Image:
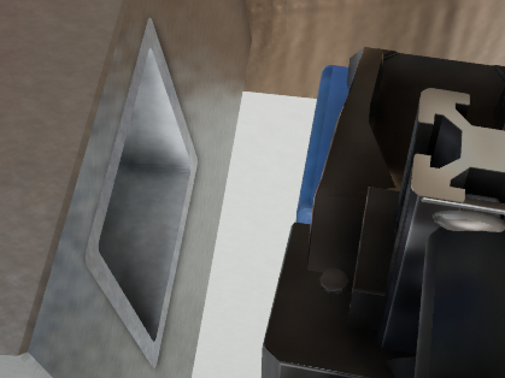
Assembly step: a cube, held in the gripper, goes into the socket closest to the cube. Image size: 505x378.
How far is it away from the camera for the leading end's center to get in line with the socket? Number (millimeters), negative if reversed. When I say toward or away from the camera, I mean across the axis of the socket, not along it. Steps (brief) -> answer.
Leading end at [303, 206], socket at [152, 200]
Gap along the axis ≈ 21.5 mm
Pushed straight in, it lands at [152, 198]
Its miss has a component of 0.4 px nearer to the camera
Scale that way ≈ 2.09 px/mm
Offset = 0.4 / 2.09 = 0.2 mm
=> 0.2
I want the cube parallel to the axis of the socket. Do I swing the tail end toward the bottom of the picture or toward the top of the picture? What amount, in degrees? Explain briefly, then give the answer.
Leading end at [303, 206]
10 mm back along its center line: [373, 215]
If it were straight, that would be at [374, 209]
The difference has a component of 5.9 px toward the bottom of the picture
At about 7.12 px/mm, that's 5.9 / 7.12 = 0.8 mm
Its tail end leans asin(0.8 / 10) = 5° that way, so its leading end points toward the top of the picture
=> Up, 5 degrees
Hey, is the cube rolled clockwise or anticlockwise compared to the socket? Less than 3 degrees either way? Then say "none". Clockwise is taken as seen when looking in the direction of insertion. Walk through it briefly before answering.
Across its leading end, its midline runs from [296, 273] to [311, 126]
Matched to the socket, that would run from [300, 252] to [307, 148]
So it's rolled about 16° clockwise
=> Clockwise
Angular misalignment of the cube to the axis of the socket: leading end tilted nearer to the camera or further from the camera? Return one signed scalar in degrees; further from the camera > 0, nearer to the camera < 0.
-5
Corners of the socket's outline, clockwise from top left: [150, 44], [191, 166], [154, 344], [96, 248]
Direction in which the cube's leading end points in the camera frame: [-0.99, -0.13, -0.04]
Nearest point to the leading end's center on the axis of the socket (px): [303, 207]
